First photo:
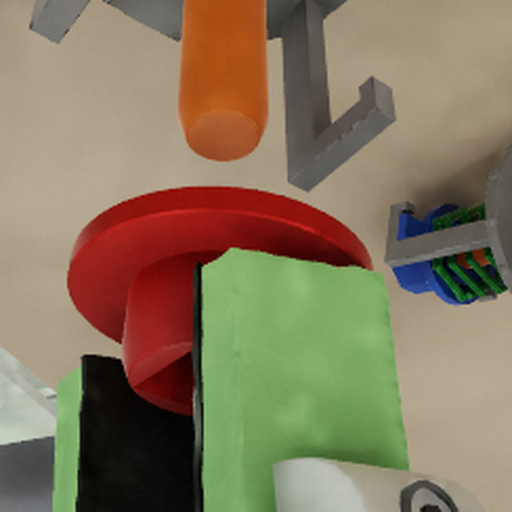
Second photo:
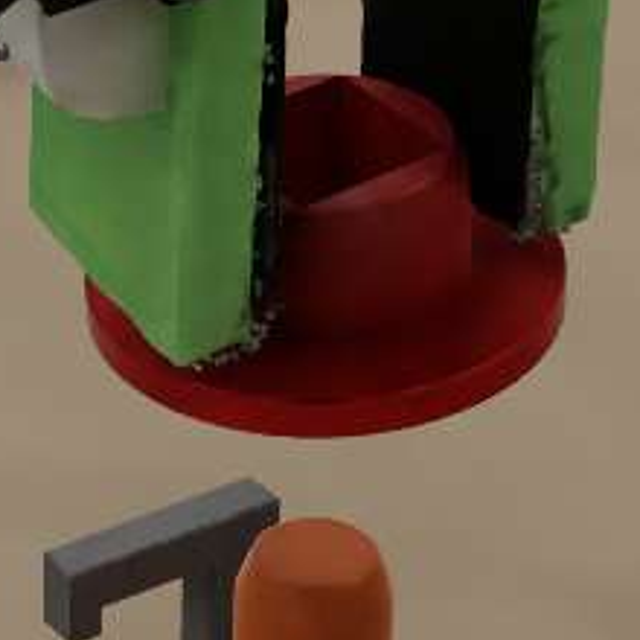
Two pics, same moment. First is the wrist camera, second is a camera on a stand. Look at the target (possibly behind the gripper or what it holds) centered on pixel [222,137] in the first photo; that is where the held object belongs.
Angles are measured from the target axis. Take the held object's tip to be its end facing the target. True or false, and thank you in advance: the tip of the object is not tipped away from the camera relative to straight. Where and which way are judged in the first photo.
True

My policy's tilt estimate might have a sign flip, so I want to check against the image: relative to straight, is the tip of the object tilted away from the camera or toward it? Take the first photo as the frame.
The tip is tilted toward the camera.

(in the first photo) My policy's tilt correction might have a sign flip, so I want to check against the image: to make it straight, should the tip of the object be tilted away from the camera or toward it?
The tip should be tilted away from the camera.

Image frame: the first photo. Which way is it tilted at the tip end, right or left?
right

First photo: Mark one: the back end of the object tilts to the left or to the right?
left

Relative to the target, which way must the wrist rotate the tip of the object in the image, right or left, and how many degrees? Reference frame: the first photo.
Left, 2 degrees
